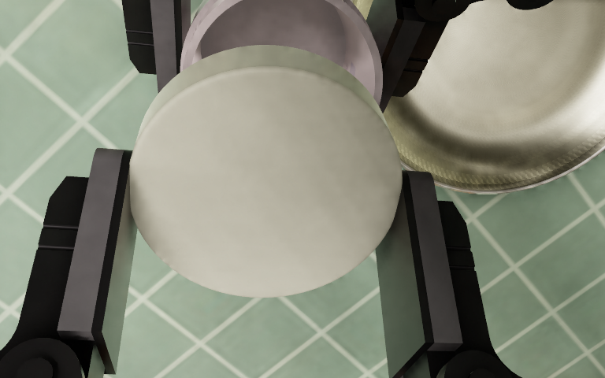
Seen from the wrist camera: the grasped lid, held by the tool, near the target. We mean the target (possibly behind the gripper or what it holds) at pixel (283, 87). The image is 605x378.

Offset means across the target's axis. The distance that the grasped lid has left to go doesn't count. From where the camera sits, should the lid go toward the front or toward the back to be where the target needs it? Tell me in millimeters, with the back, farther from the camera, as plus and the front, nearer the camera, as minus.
-11.4 mm
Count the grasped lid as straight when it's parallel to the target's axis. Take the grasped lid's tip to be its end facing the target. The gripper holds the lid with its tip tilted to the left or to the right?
The tip is tilted to the right.
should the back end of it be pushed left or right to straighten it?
right
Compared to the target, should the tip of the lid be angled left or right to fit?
Left.
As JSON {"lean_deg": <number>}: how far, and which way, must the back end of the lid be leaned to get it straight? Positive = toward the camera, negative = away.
{"lean_deg": 8}
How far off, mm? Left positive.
6.8 mm
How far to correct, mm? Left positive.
-6.8 mm
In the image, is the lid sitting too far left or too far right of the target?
Left
